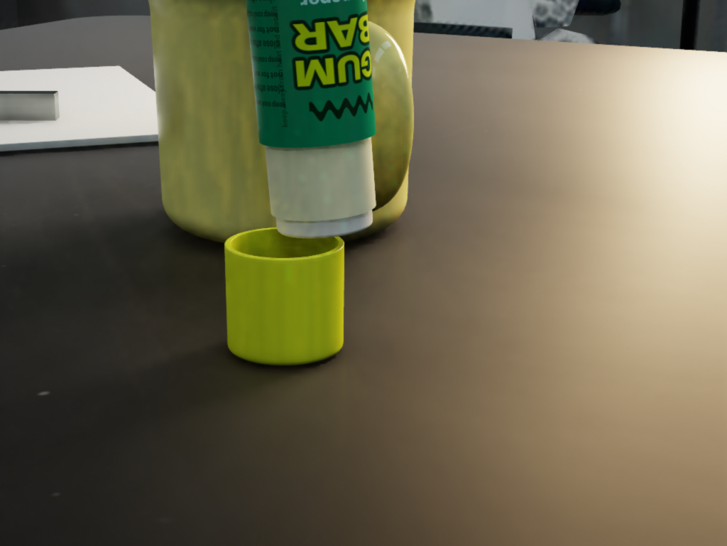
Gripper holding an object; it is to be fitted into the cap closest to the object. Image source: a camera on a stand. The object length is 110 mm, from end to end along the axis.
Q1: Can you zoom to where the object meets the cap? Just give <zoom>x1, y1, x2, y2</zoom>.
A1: <zoom>140, 0, 520, 380</zoom>
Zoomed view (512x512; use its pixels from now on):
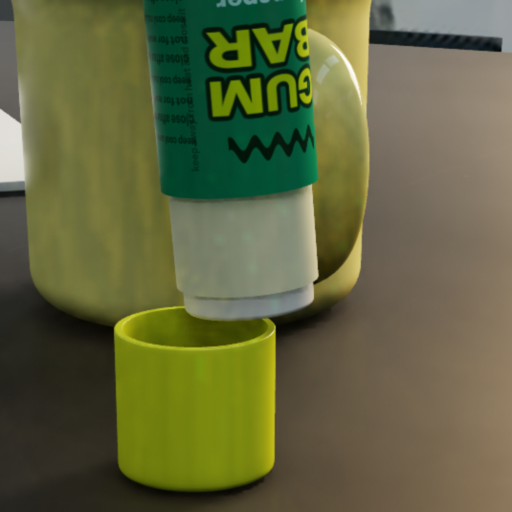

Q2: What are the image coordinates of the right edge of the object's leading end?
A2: (314, 300)

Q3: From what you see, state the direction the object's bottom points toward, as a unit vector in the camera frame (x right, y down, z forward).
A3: [0.07, 0.96, 0.27]

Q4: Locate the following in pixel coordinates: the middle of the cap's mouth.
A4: (195, 326)

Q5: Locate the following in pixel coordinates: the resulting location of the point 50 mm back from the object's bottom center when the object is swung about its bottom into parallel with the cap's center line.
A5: (249, 42)

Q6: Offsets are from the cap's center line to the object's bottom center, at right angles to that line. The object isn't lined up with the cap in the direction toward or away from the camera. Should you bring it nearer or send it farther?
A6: Nearer

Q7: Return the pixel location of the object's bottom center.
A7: (249, 305)

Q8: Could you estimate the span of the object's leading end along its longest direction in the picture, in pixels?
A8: 130 px

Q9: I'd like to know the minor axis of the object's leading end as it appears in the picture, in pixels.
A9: 30 px

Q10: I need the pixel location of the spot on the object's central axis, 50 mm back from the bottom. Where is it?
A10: (227, 42)

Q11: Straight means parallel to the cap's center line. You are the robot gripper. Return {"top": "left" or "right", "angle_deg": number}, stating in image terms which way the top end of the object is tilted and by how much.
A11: {"top": "left", "angle_deg": 5}

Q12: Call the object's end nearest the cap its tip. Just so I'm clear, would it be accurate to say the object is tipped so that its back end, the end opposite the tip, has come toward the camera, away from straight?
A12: No

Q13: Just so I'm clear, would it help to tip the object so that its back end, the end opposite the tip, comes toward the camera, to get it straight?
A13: Yes

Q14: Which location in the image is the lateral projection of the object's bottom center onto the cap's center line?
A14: (194, 310)

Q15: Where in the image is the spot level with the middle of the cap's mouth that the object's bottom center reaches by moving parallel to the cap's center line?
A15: (249, 322)

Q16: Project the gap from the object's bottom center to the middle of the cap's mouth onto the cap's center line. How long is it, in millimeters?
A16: 3.2 mm
